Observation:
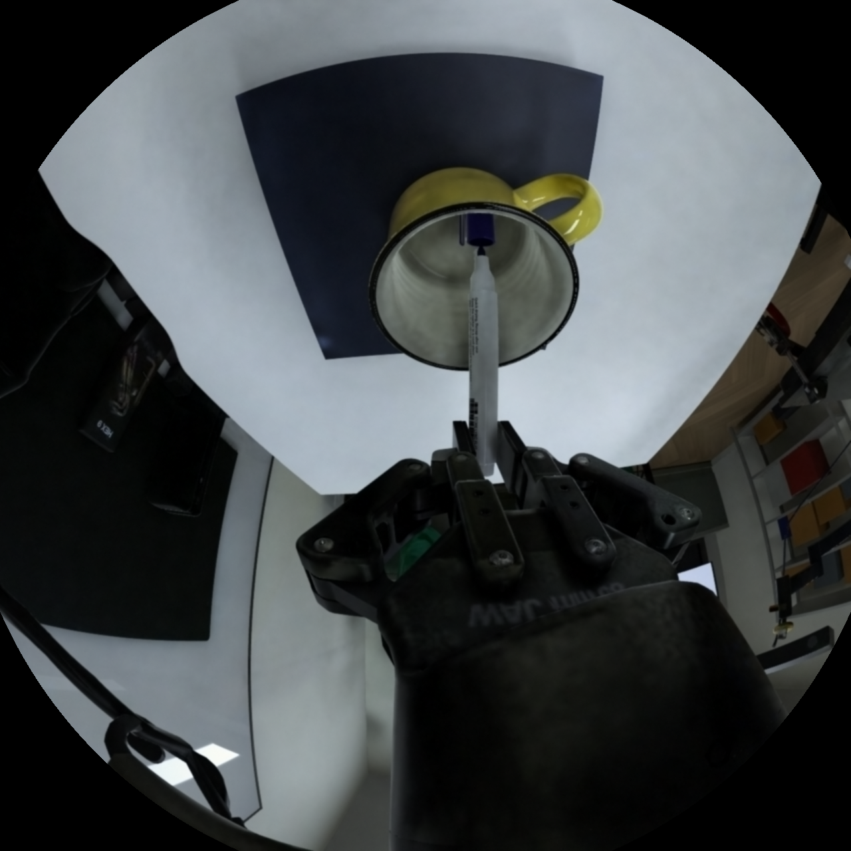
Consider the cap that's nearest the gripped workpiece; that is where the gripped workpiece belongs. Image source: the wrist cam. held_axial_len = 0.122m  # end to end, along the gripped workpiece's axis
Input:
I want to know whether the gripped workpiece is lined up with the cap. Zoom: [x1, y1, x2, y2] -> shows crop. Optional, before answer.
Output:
[430, 210, 530, 310]
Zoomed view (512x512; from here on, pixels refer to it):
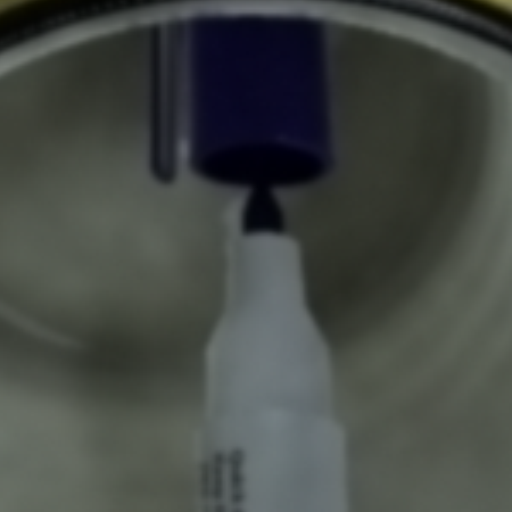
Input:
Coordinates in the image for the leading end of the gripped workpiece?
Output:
(261, 184)
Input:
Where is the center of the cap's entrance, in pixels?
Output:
(261, 165)
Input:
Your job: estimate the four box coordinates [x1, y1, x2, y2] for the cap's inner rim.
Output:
[199, 142, 324, 187]
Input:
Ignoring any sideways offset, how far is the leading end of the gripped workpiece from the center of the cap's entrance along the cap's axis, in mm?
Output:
3.0 mm
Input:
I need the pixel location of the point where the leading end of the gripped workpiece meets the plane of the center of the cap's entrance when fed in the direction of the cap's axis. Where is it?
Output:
(260, 159)
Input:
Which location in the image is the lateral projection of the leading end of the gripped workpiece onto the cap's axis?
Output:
(262, 191)
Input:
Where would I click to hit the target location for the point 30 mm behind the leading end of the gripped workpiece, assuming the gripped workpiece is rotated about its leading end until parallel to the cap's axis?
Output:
(267, 453)
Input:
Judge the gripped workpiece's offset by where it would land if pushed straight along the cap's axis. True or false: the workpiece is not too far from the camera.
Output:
True
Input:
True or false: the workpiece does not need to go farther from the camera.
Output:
False
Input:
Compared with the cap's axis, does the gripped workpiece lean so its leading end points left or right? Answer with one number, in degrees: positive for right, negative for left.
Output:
-1
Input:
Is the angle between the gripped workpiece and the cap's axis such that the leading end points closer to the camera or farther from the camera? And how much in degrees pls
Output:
Farther, 5°
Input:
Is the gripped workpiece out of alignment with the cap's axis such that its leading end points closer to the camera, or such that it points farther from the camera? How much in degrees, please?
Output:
Farther, 5°
